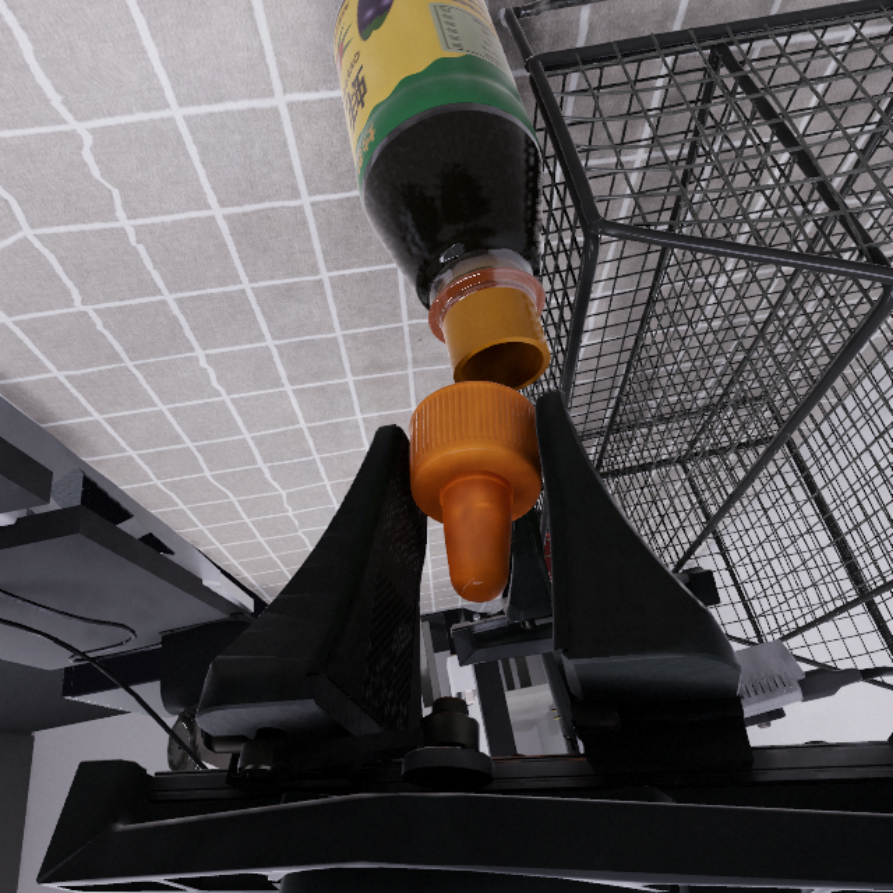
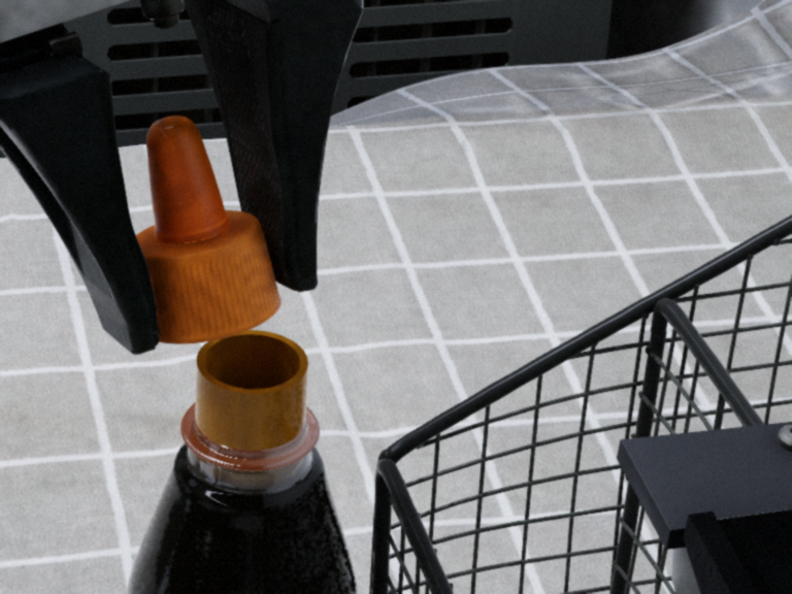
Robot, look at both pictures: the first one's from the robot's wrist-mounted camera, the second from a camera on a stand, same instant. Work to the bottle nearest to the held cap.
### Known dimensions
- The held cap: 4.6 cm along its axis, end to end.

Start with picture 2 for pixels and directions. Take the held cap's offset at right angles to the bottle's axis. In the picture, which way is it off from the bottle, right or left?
left

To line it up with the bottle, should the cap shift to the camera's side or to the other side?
the other side

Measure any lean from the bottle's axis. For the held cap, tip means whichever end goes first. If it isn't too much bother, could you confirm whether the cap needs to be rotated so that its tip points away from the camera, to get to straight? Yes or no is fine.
Yes

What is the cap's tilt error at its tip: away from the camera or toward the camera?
The tip is off by 13° toward the camera.
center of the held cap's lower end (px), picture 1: [474, 429]
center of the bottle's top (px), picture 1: [502, 368]
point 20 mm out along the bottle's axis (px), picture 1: [520, 436]
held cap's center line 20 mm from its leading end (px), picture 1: [476, 492]
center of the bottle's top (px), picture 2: [252, 361]
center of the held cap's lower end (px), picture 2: [211, 316]
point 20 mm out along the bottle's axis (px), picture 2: [255, 286]
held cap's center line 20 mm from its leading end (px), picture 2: [193, 231]
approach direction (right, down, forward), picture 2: [-0.06, 0.84, 0.55]
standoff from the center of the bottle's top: 14.6 mm
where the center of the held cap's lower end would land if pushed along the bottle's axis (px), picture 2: [209, 370]
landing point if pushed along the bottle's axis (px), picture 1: [462, 380]
